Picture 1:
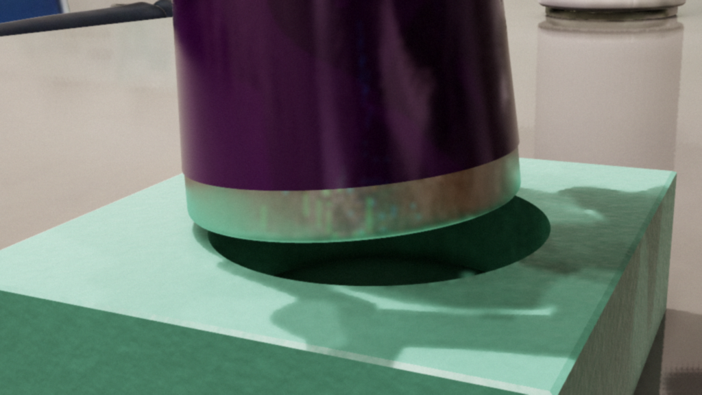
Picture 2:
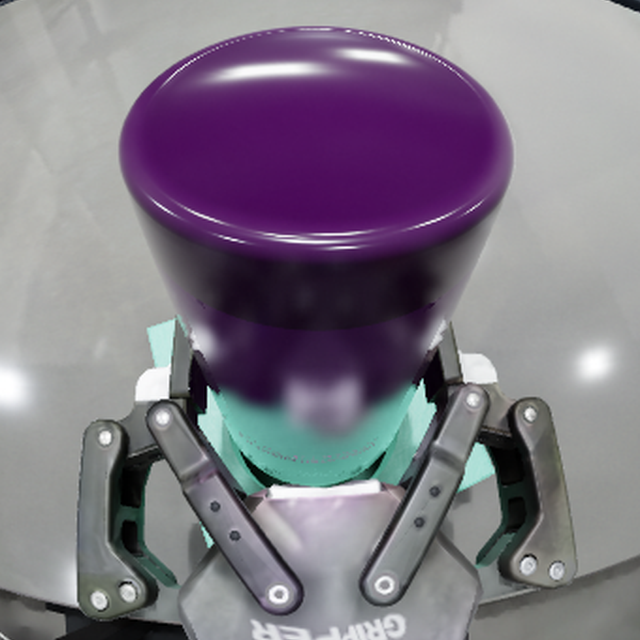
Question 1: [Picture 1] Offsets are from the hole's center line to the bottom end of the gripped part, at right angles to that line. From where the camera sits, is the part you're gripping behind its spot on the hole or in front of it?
Behind

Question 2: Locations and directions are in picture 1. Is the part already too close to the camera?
No

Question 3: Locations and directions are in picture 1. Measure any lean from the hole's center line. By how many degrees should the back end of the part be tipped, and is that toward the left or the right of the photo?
3°, toward the right.

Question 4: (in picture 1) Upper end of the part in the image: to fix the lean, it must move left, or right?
right

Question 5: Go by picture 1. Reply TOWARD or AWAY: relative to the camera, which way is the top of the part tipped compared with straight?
AWAY

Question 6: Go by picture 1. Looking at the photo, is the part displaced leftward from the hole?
Yes

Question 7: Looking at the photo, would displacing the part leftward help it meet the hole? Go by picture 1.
No

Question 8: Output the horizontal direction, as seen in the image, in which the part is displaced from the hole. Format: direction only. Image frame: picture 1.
left
